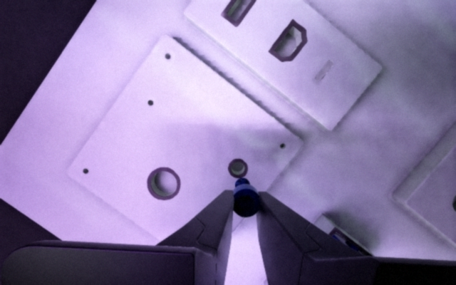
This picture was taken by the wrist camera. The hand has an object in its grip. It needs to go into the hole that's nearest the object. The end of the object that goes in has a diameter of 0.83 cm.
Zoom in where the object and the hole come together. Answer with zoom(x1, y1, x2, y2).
zoom(190, 140, 290, 240)
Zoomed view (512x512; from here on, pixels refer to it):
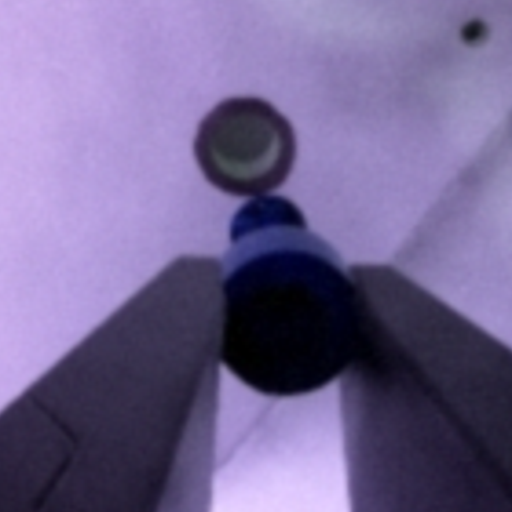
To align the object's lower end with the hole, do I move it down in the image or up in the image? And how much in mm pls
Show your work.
Leading end at (268, 229), hole at (245, 147)
Gap along the axis ≈ 20.3 mm
Pushed straight in, it lands at (257, 182)
Its miss has a component of 34.7 px down in the image
Scale that way ≈ 7.74 px/mm
Offset = 34.7 / 7.74 = 4.5 mm
So: 4.5 mm up
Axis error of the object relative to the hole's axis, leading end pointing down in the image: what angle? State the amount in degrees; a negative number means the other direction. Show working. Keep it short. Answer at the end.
Leading end at (268, 229)
20 mm back along its center line: (280, 292)
If it were straight, that would be at (282, 294)
The difference has a component of 2.7 px up in the image
At about 10.52 px/mm, that's 2.7 / 10.52 = 0.3 mm
Its back end leans asin(0.3 / 20) = 1° that way, so its leading end points down in the image
So: 1
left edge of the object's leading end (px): (229, 229)
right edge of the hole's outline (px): (280, 147)
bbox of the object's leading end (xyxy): [230, 193, 306, 266]
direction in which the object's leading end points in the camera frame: [0.01, -0.10, 0.99]
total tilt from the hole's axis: 1°
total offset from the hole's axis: 4.8 mm
